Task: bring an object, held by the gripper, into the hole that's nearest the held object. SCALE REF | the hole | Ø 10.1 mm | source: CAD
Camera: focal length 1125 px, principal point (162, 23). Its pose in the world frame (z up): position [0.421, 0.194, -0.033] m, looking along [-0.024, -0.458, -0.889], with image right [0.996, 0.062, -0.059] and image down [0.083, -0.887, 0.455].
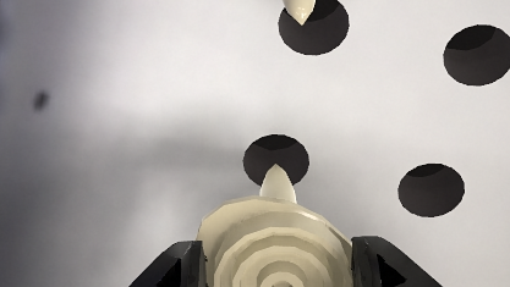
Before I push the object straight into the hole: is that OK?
Not yet. Swing the object's tail end 10.6° away from the viewer, pivoting on its leading end. Then push it straight in.
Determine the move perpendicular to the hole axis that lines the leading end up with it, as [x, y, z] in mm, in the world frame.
[0.1, 0.0, 0.0]
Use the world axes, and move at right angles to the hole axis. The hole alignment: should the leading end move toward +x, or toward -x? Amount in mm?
0.1 mm +x
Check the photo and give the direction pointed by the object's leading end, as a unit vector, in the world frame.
[0.03, -0.18, -0.98]
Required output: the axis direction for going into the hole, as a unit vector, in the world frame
[0.00, 0.00, -1.00]
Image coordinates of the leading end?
(275, 163)
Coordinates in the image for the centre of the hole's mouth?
(276, 162)
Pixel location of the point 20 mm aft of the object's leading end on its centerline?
(278, 222)
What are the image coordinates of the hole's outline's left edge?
(242, 163)
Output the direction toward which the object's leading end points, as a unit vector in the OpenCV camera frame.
[0.08, -0.28, 0.96]
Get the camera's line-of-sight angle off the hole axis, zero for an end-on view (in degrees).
34.1
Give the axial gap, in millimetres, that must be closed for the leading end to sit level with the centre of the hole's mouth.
0.4 mm
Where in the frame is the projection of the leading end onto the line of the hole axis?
(276, 163)
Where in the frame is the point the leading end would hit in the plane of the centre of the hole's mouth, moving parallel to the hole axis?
(275, 161)
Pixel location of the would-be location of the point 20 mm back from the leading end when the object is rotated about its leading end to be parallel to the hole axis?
(280, 245)
